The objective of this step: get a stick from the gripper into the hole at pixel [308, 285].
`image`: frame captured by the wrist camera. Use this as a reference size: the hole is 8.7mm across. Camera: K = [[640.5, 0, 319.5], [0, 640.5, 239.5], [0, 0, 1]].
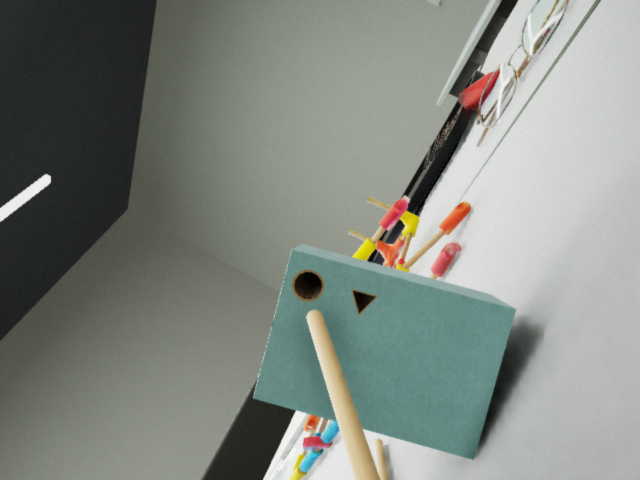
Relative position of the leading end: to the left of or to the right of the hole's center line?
right
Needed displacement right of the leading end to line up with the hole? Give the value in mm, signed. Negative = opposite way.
-2.8
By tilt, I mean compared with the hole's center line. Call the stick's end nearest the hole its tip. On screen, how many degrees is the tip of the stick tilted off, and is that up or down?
18°, up
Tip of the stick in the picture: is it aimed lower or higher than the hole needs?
higher
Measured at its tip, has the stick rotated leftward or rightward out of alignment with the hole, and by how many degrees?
Leftward, 12°
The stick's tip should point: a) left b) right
b
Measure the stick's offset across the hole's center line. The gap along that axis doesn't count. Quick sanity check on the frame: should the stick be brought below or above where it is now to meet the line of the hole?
Above
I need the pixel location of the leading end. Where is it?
[314, 316]
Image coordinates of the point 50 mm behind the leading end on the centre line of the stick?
[348, 421]
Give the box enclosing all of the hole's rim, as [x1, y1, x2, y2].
[294, 272, 322, 299]
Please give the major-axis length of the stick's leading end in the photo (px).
16 px
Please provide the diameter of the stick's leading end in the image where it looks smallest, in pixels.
14 px
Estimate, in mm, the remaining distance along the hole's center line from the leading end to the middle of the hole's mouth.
Can't tell exactly from nearly end-on: probably 0 to 21 mm. A side view would settle it.
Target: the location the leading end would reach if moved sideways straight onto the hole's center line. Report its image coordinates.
[304, 290]
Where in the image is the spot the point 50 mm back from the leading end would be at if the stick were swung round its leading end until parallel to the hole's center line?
[298, 352]
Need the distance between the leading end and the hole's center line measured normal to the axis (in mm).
8.1 mm
